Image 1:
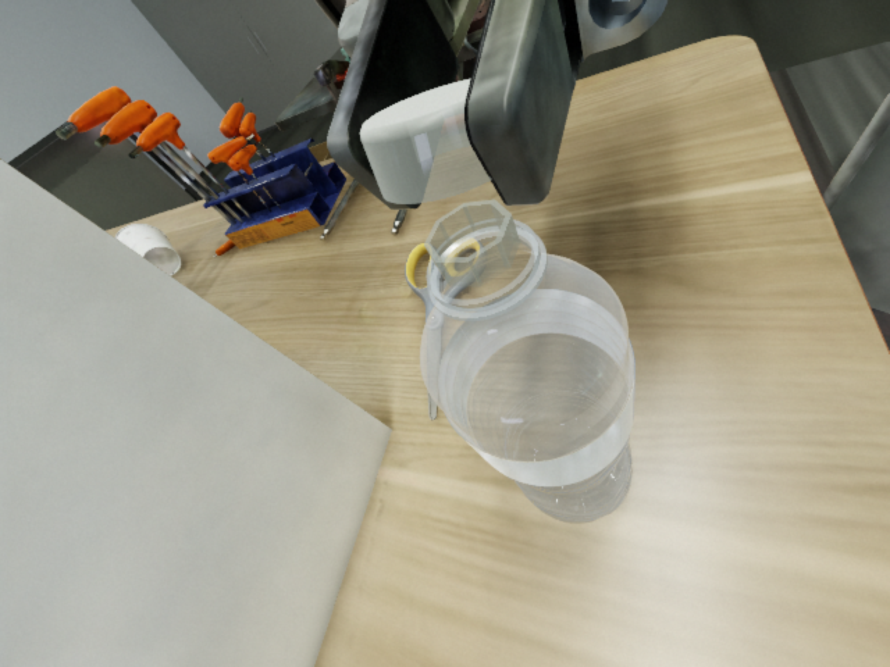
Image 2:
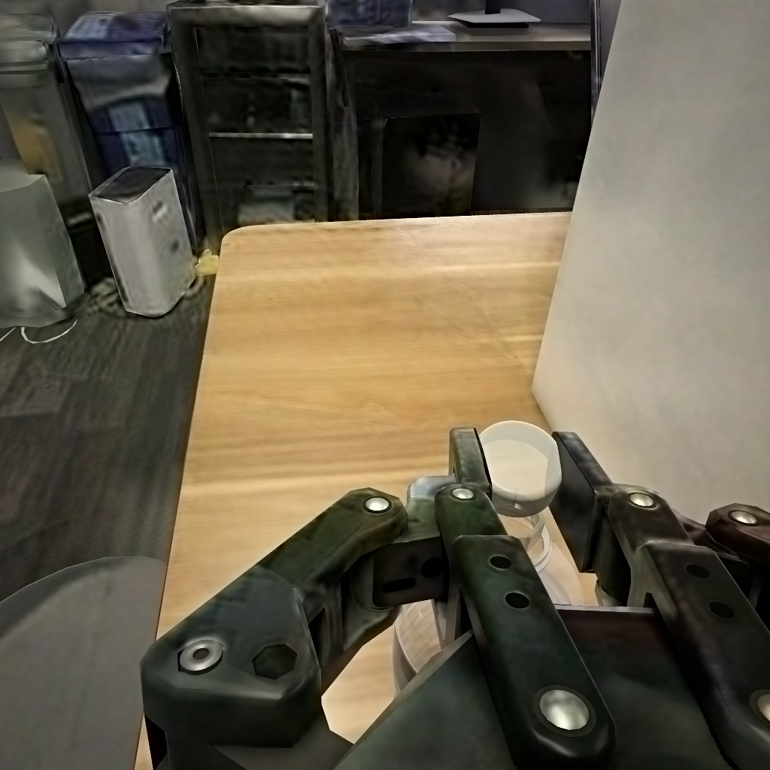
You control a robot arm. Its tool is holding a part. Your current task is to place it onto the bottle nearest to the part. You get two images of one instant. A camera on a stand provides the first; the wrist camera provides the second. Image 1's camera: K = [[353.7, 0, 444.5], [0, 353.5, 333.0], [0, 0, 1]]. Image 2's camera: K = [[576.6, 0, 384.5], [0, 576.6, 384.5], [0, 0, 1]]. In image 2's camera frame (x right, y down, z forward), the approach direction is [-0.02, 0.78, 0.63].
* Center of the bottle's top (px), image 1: [465, 230]
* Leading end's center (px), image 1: [447, 171]
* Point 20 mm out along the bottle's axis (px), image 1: [427, 143]
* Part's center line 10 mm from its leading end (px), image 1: [430, 110]
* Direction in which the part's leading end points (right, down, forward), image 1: [0.27, 0.72, 0.64]
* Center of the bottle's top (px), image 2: [511, 511]
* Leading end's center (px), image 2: [511, 476]
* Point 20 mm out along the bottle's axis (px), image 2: [522, 465]
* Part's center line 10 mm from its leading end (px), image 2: [518, 458]
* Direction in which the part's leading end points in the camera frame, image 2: [0.01, 0.62, 0.79]
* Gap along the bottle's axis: 14.6 mm
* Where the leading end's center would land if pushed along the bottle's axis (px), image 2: [504, 509]
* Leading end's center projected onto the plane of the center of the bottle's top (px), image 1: [473, 232]
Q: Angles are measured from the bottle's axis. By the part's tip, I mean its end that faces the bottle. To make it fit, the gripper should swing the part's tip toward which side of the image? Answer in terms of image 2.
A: Right
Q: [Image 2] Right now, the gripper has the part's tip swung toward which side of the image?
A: Left
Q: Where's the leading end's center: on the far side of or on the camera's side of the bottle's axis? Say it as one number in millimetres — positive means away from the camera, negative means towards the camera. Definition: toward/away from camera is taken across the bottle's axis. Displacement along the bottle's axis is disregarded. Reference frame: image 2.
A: 0.0
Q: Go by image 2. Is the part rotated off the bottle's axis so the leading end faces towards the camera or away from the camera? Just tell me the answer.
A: Away
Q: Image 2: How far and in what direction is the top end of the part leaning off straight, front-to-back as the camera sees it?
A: 12.9° toward the camera
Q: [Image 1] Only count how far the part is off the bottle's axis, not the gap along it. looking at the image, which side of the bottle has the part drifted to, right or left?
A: right
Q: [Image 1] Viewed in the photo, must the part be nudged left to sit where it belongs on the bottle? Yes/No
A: Yes
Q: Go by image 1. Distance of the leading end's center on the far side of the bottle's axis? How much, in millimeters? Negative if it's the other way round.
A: -1.9
